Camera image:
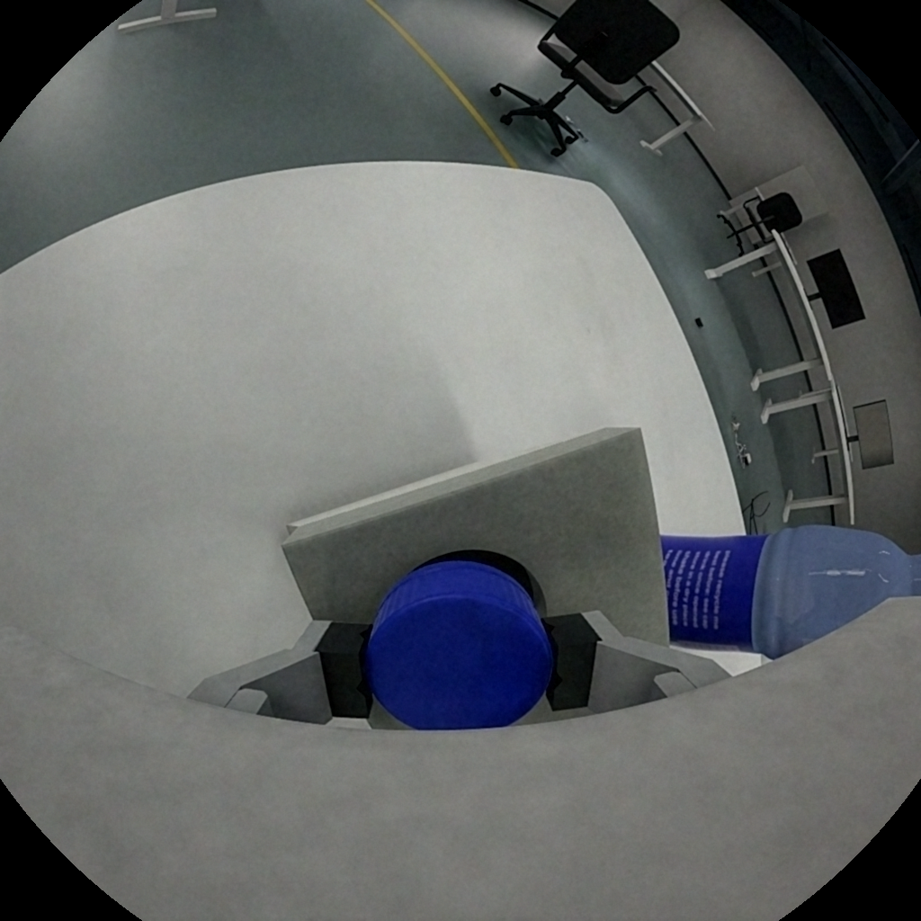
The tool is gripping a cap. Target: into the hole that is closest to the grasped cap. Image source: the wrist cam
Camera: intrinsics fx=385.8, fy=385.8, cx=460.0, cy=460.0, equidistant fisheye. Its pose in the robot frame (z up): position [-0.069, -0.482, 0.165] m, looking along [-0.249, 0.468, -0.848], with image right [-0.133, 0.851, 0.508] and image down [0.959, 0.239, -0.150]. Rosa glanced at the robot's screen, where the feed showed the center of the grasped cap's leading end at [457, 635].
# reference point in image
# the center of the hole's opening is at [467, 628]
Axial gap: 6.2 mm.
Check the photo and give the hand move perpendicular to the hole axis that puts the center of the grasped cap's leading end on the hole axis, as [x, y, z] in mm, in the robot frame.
[1.1, 4.0, 0.9]
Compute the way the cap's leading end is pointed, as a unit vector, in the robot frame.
[-0.32, 0.42, -0.85]
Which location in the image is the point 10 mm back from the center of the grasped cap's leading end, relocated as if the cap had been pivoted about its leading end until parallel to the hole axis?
[464, 656]
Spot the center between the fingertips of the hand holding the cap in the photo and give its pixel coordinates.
[457, 644]
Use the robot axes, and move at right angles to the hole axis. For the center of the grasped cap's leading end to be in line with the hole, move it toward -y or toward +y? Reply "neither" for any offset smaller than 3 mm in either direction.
+y
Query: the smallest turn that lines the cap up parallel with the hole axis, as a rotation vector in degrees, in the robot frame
[-8, -2, 2]
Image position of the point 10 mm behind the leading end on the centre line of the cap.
[458, 656]
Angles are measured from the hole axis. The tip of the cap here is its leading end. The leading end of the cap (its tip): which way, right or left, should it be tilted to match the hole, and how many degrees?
Left, 8°
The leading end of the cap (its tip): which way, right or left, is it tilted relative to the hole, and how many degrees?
Right, 8°
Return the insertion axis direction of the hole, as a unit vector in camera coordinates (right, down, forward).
[-0.18, -0.07, 0.98]
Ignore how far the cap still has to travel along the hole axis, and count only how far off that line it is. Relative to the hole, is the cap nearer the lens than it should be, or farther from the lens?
Nearer
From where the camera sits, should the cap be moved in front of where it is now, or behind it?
behind
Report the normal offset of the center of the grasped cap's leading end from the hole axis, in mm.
4.2
